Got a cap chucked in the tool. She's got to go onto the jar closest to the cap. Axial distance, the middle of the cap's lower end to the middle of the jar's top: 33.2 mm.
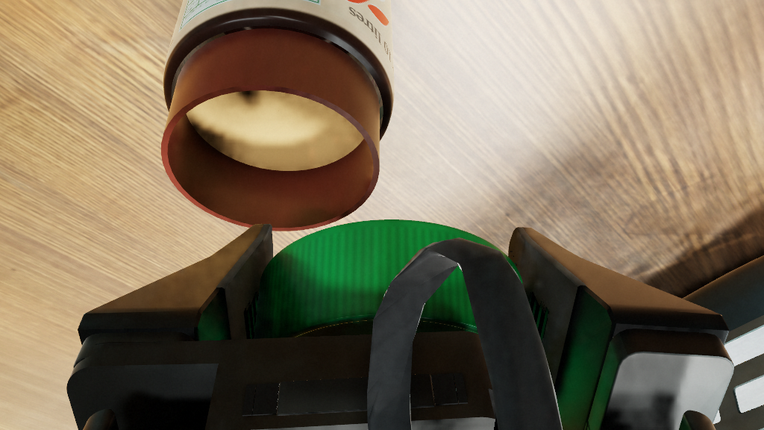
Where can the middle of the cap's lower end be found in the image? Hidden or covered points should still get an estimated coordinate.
[390, 296]
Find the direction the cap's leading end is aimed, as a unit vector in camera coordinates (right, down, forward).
[0.00, -0.80, 0.60]
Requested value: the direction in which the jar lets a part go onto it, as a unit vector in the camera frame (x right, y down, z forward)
[0.00, -0.79, 0.62]
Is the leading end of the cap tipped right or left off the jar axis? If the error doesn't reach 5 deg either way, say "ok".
ok
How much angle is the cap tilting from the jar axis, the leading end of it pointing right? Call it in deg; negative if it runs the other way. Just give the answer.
0
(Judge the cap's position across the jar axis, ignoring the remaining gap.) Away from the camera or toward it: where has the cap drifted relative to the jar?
Away from it
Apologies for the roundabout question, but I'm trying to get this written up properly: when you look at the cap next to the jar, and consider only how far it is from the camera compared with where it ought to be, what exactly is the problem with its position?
It's too far from the camera
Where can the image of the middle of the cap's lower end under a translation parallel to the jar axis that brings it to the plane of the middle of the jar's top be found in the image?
[390, 197]
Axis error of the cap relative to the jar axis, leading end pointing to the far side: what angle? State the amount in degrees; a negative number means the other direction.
-1
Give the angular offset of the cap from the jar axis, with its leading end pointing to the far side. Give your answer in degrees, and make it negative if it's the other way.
-1
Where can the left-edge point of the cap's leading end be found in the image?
[259, 290]
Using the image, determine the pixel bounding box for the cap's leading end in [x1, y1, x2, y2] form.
[260, 218, 522, 355]
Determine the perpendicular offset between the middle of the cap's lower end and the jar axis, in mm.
35
